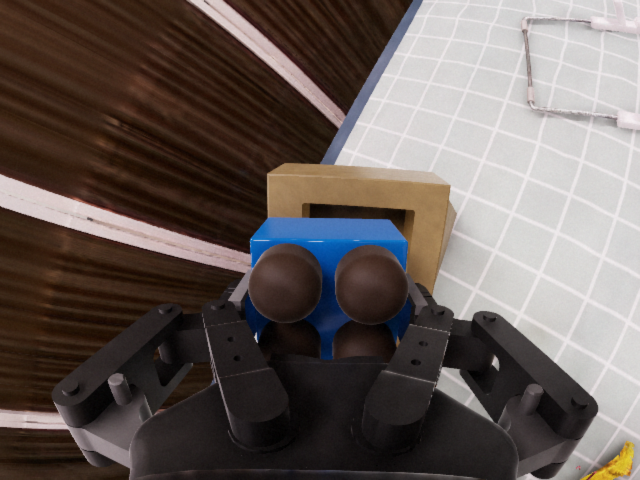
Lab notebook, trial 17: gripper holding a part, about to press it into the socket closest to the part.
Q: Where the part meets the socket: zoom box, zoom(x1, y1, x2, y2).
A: zoom(160, 110, 470, 420)
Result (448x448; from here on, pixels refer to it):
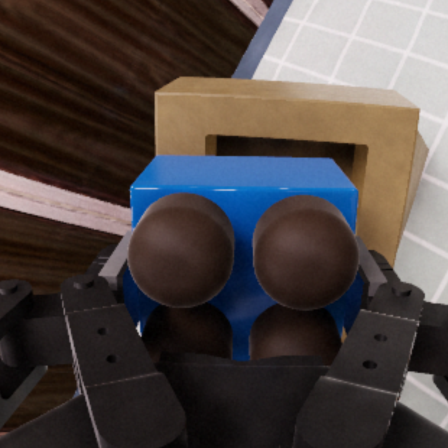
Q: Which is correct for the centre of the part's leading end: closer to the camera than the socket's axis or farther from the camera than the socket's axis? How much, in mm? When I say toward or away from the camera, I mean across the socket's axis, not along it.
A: Farther, 1.3 mm
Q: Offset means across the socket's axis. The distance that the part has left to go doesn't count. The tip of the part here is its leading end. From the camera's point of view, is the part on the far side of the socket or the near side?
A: The far side
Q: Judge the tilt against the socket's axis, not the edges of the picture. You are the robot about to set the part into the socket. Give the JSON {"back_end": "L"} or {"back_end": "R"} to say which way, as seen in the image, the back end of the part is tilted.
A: {"back_end": "R"}
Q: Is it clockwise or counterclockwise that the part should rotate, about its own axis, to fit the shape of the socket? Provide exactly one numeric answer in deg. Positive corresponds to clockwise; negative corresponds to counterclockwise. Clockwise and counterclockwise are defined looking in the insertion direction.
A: 1.3
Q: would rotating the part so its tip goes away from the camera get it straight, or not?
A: no
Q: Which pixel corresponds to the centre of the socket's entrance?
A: (281, 214)
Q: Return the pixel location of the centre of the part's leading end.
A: (242, 240)
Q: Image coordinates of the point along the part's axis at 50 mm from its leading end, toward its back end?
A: (242, 313)
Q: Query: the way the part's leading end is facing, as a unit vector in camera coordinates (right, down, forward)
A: [0.03, -0.28, 0.96]
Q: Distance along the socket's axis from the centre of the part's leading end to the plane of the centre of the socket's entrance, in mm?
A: 23.2 mm
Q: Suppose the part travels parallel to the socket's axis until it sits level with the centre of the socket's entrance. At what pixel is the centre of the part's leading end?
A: (247, 213)
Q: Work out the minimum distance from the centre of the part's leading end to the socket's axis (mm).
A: 13.7 mm
